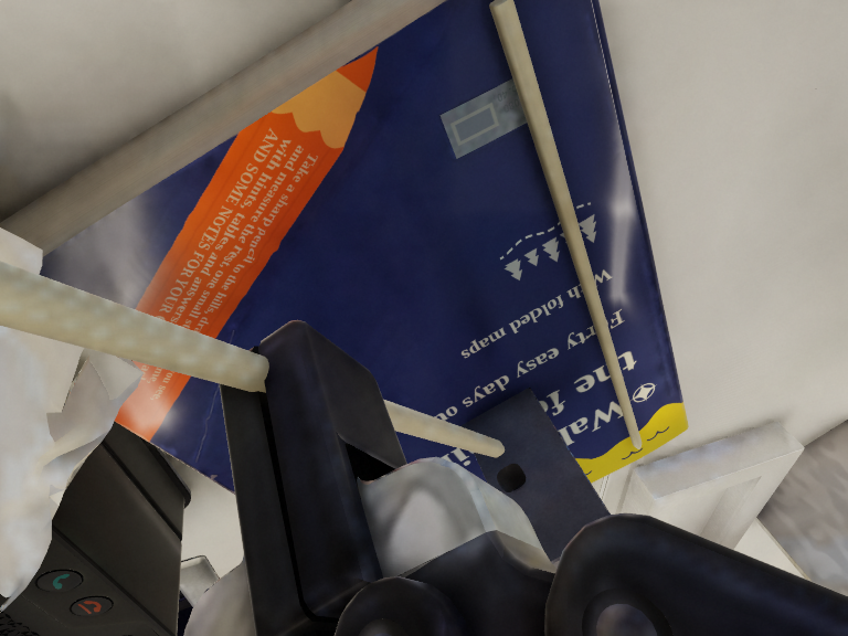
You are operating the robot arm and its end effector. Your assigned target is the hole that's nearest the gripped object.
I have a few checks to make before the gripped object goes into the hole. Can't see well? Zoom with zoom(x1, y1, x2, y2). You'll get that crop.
zoom(430, 360, 570, 500)
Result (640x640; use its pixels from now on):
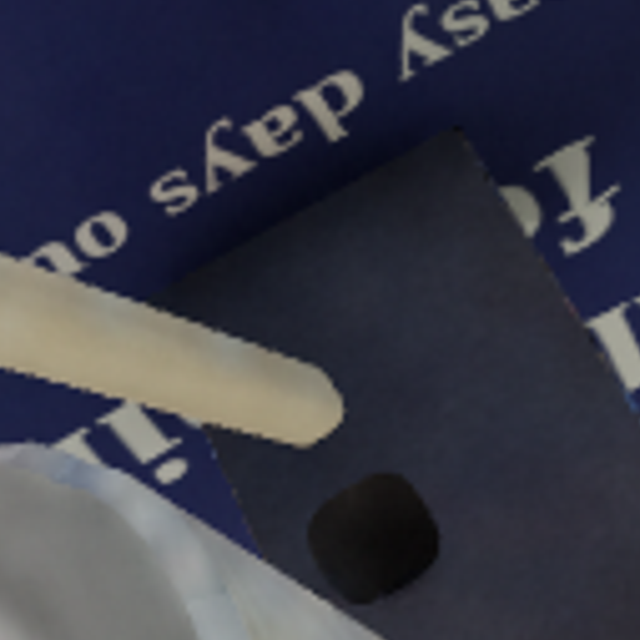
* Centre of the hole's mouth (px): [372, 537]
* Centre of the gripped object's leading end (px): [306, 406]
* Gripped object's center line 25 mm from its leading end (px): [215, 377]
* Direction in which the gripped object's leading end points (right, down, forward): [0.36, 0.29, 0.89]
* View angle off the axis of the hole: 30°
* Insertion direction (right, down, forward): [0.41, 0.63, 0.66]
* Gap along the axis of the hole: 0.0202 m
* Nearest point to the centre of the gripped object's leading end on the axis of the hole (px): [292, 422]
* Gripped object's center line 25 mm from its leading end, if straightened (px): [189, 235]
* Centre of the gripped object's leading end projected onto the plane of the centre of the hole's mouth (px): [385, 522]
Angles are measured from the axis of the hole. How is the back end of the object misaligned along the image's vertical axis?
Tilted down
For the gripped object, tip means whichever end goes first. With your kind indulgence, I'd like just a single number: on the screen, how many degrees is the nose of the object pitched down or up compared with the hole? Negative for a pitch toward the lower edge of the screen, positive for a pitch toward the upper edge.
+23°
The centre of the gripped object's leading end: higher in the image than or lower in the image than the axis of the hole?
Higher
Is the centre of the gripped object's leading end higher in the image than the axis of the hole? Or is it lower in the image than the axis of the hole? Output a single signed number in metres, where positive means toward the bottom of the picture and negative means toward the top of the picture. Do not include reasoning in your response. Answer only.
-0.0011
